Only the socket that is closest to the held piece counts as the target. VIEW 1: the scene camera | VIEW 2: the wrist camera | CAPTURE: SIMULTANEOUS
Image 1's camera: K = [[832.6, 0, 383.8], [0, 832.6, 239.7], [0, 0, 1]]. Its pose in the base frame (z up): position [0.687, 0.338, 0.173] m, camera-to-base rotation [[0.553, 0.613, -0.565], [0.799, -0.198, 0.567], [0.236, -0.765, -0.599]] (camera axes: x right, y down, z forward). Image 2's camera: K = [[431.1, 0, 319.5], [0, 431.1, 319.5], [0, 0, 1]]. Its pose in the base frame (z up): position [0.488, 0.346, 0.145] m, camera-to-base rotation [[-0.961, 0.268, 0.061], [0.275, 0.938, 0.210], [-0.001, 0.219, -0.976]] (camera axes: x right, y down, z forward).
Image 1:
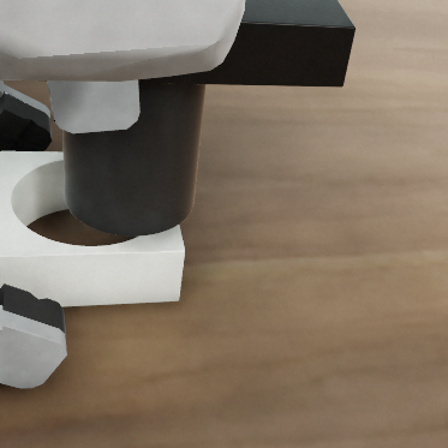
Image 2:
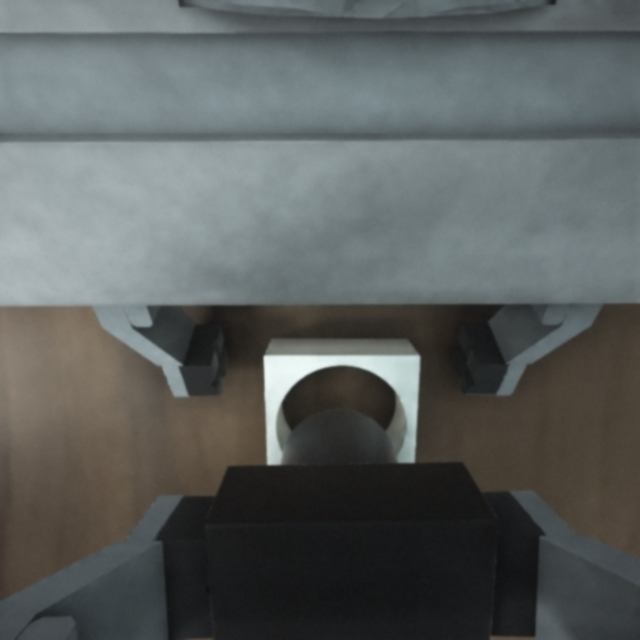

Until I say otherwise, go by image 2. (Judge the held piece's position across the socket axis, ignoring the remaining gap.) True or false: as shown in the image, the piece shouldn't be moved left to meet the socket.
True
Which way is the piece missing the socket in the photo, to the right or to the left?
It's missing it to the left.
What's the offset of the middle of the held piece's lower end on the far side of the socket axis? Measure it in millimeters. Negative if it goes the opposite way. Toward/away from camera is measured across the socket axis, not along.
11
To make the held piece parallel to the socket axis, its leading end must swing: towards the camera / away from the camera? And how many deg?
1 deg towards
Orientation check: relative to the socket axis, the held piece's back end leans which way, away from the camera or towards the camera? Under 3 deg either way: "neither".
neither
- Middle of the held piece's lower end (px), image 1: (130, 197)
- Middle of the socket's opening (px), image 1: (89, 199)
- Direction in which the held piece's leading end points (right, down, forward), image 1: [-0.22, 0.76, 0.61]
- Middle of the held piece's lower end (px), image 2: (338, 461)
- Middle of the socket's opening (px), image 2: (341, 427)
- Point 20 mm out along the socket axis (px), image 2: (344, 461)
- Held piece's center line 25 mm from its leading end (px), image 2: (341, 511)
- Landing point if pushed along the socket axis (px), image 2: (338, 459)
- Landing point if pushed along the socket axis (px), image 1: (130, 201)
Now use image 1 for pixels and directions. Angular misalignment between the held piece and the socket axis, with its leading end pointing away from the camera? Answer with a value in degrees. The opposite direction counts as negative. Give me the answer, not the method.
1
